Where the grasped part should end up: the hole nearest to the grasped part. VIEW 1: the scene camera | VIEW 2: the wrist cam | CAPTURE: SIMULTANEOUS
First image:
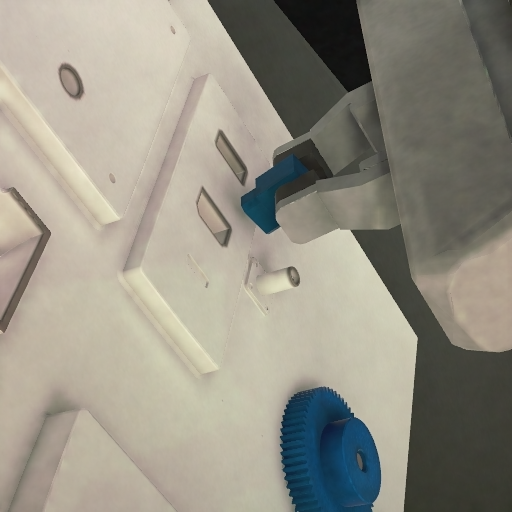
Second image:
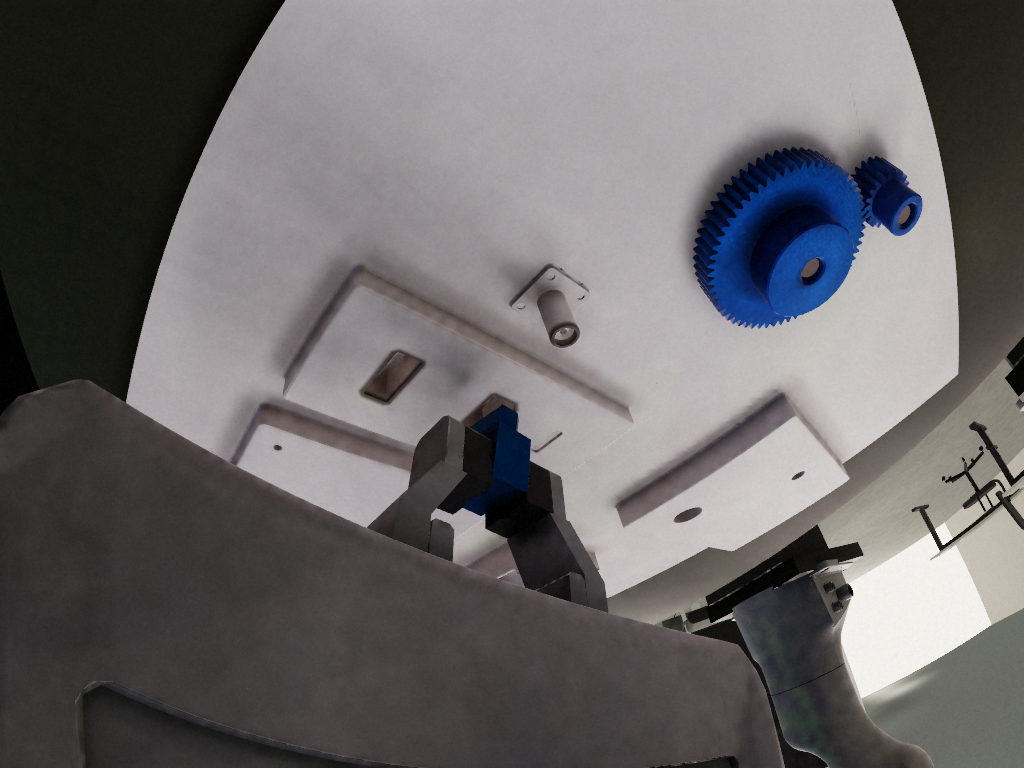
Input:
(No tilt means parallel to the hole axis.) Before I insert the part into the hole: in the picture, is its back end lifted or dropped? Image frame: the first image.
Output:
Lifted
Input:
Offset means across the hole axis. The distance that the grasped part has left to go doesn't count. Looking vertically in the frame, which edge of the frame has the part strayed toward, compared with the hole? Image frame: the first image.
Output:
The bottom edge
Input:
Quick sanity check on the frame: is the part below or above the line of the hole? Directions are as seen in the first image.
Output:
Below
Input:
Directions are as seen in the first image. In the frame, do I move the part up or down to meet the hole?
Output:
up
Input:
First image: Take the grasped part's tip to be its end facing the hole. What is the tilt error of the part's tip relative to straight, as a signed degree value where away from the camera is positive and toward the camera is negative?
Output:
-4°
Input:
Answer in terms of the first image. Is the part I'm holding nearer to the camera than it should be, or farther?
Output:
It's farther than it should be.
